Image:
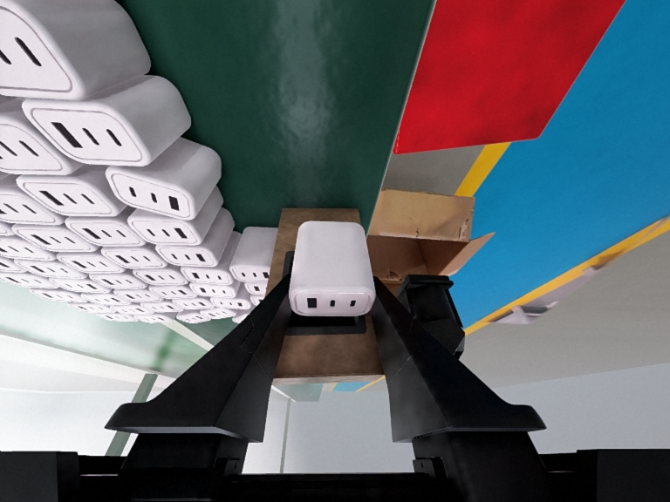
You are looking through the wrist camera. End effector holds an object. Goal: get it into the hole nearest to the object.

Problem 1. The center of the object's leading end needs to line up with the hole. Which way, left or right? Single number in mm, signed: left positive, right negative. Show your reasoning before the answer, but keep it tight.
Leading end at [330, 279], hole at [321, 286]
Gap along the axis ≈ 10.4 mm
Pushed straight in, it lands at [330, 287]
Its miss has a component of 9.2 px right
Scale that way ≈ 1.42 px/mm
Offset = 9.2 / 1.42 = 6.5 mm
Answer: 6.5
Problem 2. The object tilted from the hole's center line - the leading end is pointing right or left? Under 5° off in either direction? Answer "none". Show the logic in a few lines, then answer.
Leading end at [330, 279]
20 mm back along its center line: [332, 260]
If it were straight, that would be at [331, 262]
The difference has a component of 0.9 px right
At about 1.69 px/mm, that's 0.9 / 1.69 = 0.5 mm
Its back end leans asin(0.5 / 20) = 1° that way, so its leading end points left
Answer: none
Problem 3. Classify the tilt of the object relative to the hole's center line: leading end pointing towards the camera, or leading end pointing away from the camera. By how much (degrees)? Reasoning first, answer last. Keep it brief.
Leading end at [330, 279]
20 mm back along its center line: [332, 260]
If it were straight, that would be at [331, 262]
The difference has a component of 2.0 px away from the camera
At about 1.37 px/mm, that's 2.0 / 1.37 = 1.5 mm
Its back end leans asin(1.5 / 20) = 4° that way, so its leading end points towards the camera
Answer: Towards, 4°
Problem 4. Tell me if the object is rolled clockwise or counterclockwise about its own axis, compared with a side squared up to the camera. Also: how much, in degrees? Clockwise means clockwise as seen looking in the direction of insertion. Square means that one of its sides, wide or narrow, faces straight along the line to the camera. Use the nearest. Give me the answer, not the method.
Counterclockwise, 4°
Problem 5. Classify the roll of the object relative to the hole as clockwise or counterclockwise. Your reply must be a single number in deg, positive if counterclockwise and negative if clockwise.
-1
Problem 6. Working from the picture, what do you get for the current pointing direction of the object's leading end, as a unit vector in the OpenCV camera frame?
[-0.06, 0.68, 0.73]
